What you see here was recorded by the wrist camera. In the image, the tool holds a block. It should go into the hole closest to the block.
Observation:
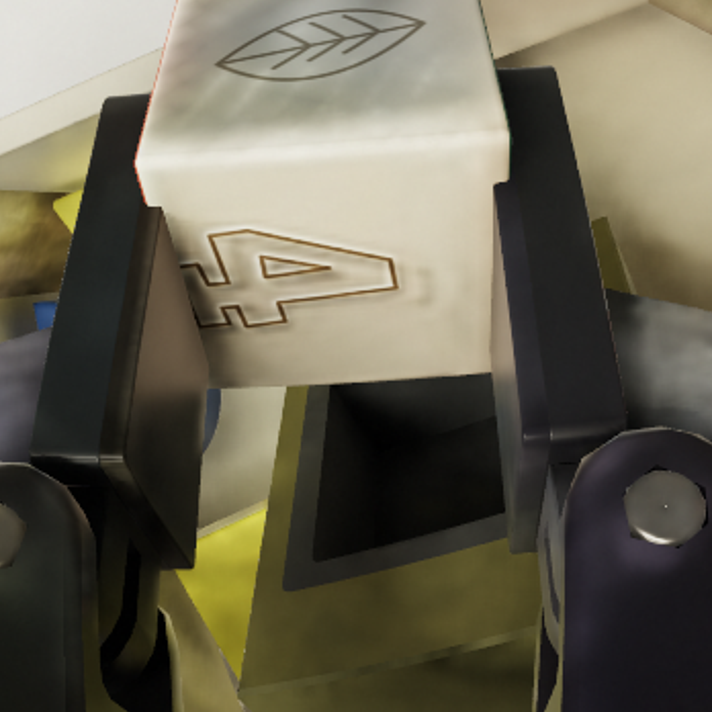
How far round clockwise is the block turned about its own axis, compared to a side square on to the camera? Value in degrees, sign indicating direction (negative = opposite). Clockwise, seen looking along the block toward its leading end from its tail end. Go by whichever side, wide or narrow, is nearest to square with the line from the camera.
4
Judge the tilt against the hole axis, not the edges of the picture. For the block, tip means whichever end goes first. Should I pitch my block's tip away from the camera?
No.
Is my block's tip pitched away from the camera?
Yes.
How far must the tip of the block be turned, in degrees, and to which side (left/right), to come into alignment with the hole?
16 degrees, right
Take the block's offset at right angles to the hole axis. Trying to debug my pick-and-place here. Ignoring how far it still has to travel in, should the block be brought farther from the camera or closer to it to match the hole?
Farther
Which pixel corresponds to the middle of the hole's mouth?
[441, 427]
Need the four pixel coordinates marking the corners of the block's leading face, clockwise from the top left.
[225, 195], [473, 177], [505, 375], [200, 394]
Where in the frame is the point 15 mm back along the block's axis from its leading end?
[336, 169]
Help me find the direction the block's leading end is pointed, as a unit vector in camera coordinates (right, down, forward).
[0.09, 0.81, 0.58]
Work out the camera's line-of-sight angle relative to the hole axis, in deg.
50°
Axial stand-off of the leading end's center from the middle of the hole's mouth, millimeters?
26 mm
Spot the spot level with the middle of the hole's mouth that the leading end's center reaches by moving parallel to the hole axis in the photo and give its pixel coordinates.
[442, 436]
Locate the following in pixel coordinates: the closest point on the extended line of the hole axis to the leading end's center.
[349, 269]
